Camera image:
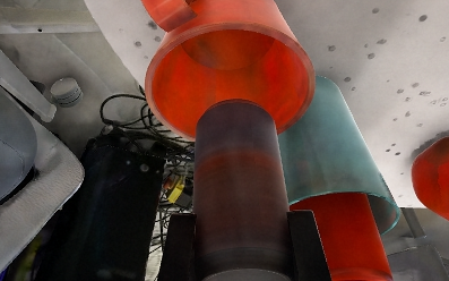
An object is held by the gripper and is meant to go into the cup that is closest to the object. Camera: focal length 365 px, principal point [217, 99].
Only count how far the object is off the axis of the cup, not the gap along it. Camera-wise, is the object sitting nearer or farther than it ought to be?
farther
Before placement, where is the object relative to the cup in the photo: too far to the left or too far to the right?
It's too far to the right.
